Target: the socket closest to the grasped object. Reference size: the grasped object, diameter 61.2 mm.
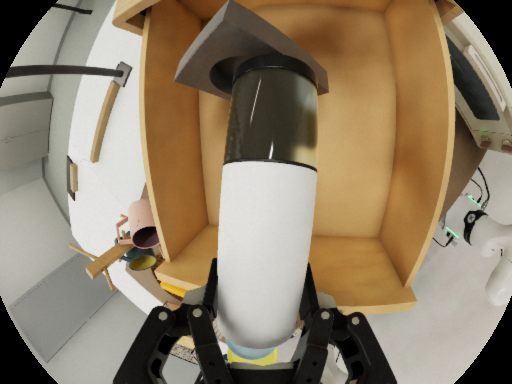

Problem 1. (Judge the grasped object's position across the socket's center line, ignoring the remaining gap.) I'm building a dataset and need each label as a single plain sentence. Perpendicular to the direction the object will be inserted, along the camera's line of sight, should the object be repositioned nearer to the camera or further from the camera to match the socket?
It should be repositioned further from the camera.

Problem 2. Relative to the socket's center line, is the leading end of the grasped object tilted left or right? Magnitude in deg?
0.3 deg left

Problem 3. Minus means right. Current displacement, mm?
-22.9 mm

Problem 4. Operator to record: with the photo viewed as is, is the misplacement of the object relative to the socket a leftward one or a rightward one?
Rightward
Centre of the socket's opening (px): (246, 79)
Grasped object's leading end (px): (275, 80)
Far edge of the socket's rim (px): (246, 97)
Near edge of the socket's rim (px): (245, 55)
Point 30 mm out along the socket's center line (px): (242, 110)
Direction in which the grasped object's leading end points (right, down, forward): [0.08, -1.00, 0.03]
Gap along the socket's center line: 10.5 mm
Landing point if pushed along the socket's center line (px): (276, 70)
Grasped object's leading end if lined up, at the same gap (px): (244, 89)
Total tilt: 0.4 deg
